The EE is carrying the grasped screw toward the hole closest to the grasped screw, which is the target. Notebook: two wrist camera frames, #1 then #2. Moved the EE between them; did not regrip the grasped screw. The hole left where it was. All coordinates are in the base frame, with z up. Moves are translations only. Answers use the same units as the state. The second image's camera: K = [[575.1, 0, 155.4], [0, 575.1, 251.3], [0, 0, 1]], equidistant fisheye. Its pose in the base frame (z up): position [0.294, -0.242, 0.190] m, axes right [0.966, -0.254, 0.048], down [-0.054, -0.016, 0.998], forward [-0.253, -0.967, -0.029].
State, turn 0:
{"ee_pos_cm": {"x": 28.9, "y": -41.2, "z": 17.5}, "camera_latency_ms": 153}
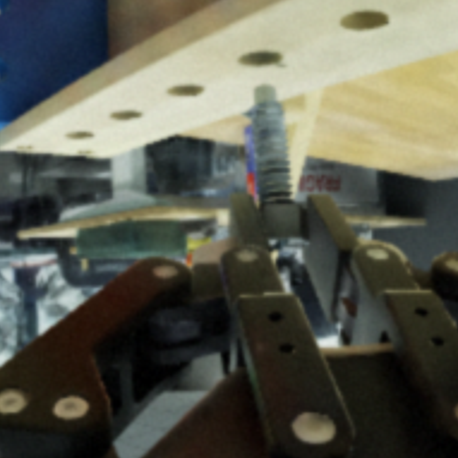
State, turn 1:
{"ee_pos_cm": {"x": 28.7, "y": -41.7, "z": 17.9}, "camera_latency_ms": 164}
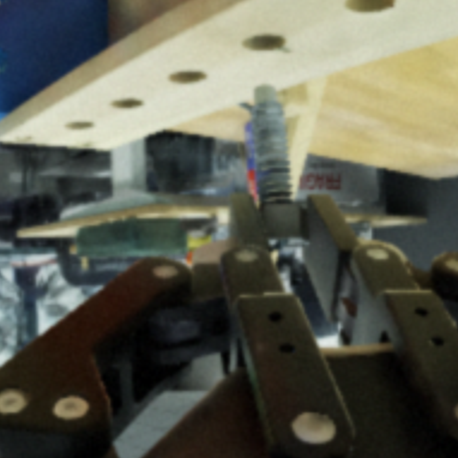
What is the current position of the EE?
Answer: {"x": 28.7, "y": -41.7, "z": 17.9}

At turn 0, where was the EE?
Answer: {"x": 28.9, "y": -41.2, "z": 17.5}

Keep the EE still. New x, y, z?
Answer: {"x": 28.7, "y": -41.7, "z": 17.9}
